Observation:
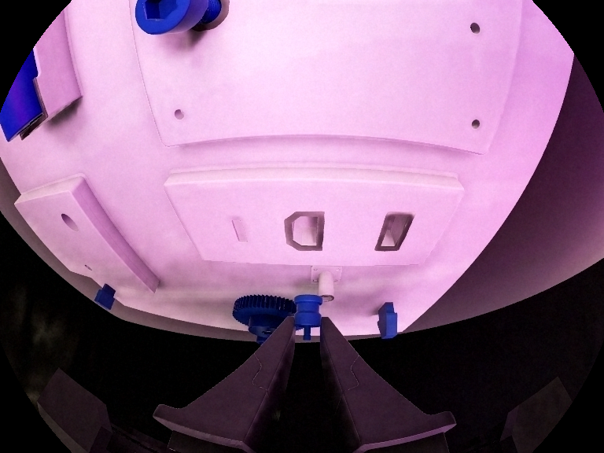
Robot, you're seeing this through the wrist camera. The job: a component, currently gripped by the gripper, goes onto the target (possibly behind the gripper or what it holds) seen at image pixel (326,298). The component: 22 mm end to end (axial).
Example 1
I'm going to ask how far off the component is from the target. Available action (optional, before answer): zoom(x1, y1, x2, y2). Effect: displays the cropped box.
zoom(260, 250, 360, 350)
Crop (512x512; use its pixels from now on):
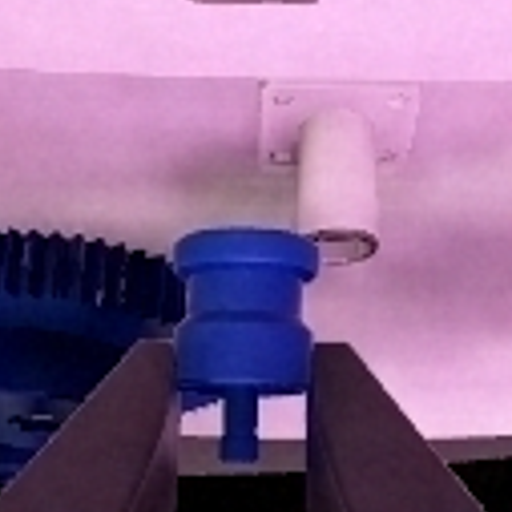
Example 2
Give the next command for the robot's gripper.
Tilt the component's rear end 10 deg toward the viewer, pivoting on its leading end. Move the component 9.5 mm to the right and 6.0 mm away from the viewer. Then guide it straight on.
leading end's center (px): (246, 243)
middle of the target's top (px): (338, 249)
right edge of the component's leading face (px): (319, 244)
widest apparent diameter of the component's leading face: 146 px
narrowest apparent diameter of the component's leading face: 35 px
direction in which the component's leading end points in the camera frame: [0.04, -0.84, 0.54]
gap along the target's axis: 2.1 mm
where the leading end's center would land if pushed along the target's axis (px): (247, 224)
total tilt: 10 deg
